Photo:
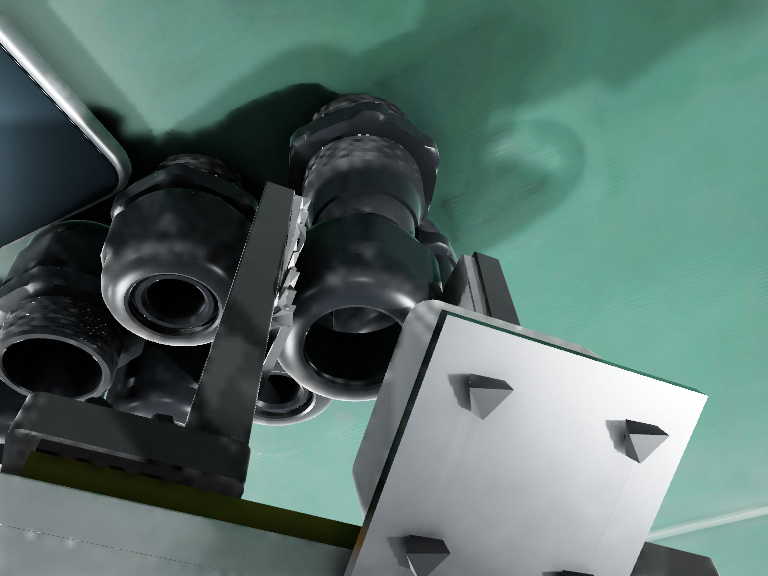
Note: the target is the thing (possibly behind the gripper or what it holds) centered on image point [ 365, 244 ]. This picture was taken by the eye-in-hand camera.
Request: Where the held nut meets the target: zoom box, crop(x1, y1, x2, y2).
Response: crop(240, 160, 470, 390)
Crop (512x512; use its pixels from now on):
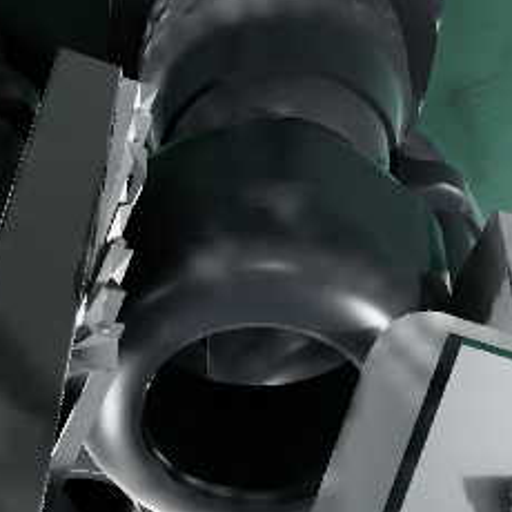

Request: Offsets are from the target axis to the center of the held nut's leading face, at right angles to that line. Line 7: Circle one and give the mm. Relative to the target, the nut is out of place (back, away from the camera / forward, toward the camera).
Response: Back, away from the camera, 7 mm

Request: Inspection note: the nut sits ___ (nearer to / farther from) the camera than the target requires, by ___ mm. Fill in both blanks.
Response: Farther from, 7 mm
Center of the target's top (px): (280, 189)
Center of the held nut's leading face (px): (258, 267)
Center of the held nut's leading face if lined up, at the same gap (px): (282, 220)
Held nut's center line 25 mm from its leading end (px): (258, 413)

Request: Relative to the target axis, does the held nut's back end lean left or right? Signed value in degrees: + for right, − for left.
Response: -1.4

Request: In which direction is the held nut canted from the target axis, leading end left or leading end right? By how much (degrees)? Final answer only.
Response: Right, 1.4°
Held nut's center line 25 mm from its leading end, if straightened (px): (266, 439)

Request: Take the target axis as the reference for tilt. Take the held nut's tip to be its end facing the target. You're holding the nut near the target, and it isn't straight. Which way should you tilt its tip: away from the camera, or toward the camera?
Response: toward

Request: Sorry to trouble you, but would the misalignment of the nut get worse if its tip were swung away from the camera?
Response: Yes
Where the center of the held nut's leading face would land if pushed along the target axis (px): (257, 236)
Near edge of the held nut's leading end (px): (250, 118)
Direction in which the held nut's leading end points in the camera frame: [-0.03, -0.58, 0.81]
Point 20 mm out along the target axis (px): (288, 317)
